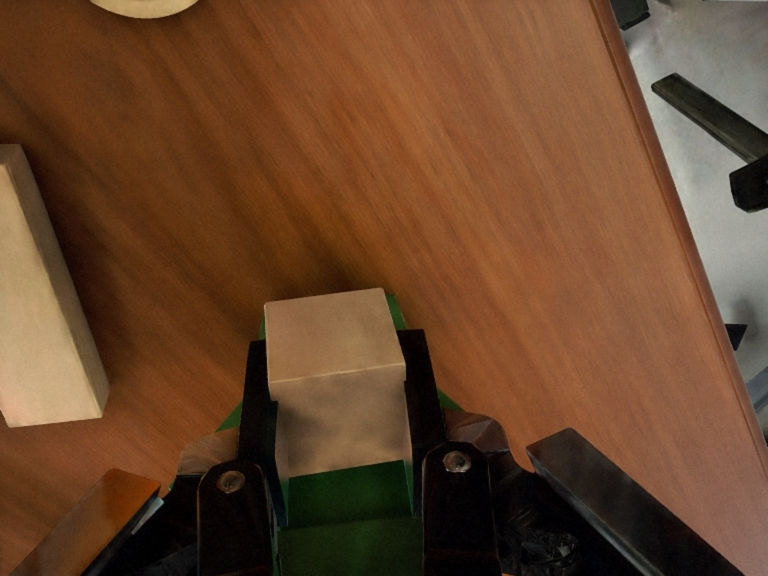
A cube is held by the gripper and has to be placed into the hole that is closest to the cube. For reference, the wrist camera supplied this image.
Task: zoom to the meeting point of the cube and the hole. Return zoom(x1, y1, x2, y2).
zoom(160, 216, 520, 576)
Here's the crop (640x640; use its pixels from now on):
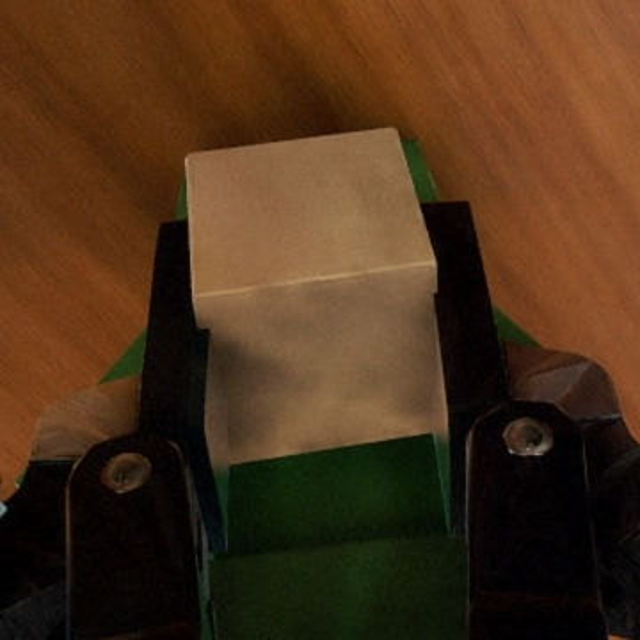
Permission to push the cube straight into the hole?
No. Roll the cube 4° clockwise, as seen from its back end. Move the cube 4 mm nearer to the camera. Then push it straight in.
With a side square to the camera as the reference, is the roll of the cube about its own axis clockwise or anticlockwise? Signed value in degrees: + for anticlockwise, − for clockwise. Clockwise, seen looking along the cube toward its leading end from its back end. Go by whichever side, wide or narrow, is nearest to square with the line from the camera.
+2
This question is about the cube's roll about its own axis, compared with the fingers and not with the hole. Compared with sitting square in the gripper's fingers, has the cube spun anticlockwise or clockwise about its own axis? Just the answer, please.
Anticlockwise
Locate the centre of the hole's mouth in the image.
[321, 443]
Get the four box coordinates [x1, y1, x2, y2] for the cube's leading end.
[211, 285, 442, 468]
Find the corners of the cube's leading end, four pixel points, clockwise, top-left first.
[211, 312], [403, 285], [442, 434], [221, 468]
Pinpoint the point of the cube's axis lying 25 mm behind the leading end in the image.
[304, 225]
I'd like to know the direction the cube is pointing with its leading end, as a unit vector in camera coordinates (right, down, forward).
[0.04, 0.83, 0.56]
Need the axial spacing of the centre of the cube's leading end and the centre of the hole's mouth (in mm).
10 mm
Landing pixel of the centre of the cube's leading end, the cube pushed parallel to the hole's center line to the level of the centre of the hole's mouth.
[325, 421]
